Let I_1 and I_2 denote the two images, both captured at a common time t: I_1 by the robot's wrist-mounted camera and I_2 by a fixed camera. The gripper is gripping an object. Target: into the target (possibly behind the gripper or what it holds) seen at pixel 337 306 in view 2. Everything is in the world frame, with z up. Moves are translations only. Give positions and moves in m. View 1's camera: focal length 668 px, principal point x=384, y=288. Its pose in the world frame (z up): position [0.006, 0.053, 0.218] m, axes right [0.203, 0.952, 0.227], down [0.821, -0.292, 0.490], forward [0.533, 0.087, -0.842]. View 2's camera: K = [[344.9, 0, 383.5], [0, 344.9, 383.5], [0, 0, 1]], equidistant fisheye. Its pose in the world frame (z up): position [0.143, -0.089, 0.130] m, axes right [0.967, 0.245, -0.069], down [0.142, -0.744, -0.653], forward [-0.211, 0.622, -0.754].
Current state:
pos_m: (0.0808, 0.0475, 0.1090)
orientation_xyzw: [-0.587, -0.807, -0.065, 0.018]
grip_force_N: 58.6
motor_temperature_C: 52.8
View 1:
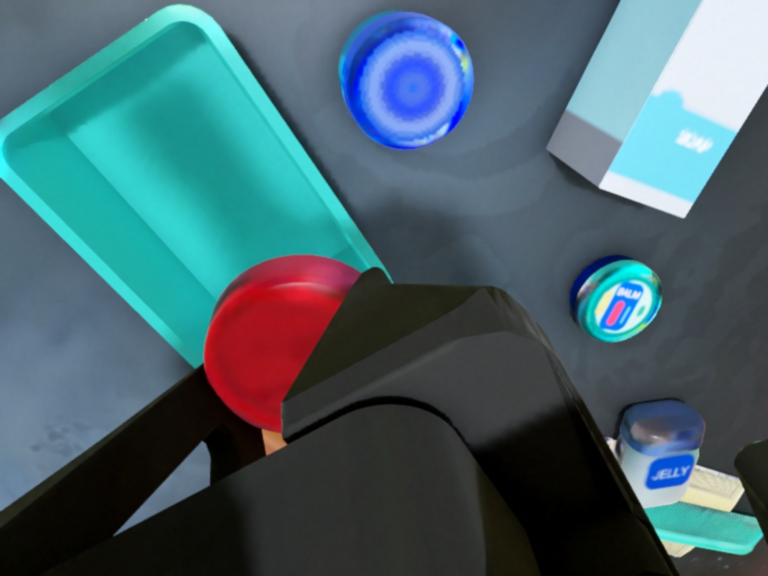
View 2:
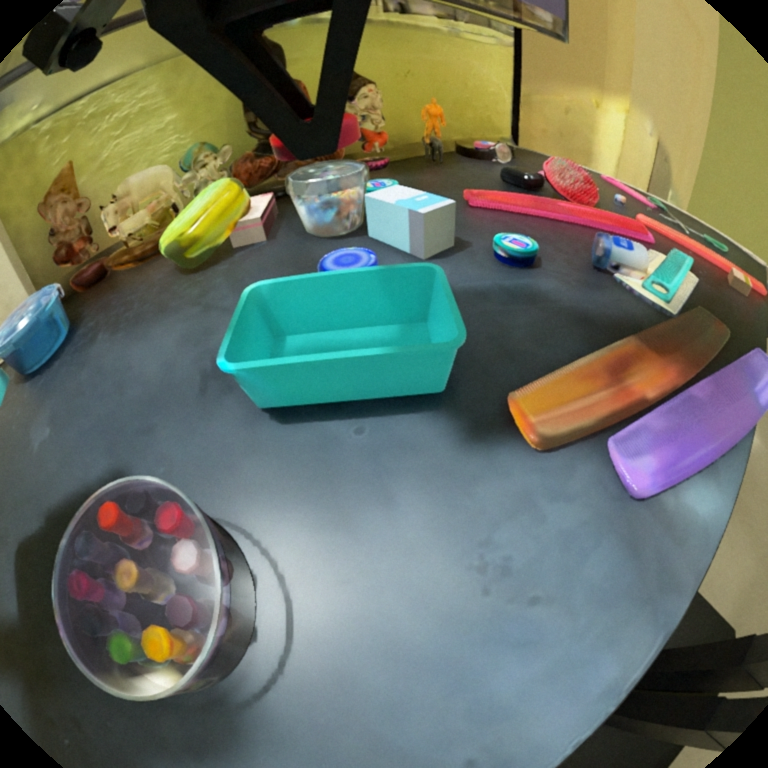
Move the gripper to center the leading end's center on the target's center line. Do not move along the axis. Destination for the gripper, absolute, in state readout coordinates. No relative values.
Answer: (0.0858, 0.0294, 0.1090)
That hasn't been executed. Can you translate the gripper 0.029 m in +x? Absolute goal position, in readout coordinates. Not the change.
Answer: (0.1098, 0.0475, 0.1090)
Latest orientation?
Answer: [-0.587, -0.807, -0.065, 0.018]
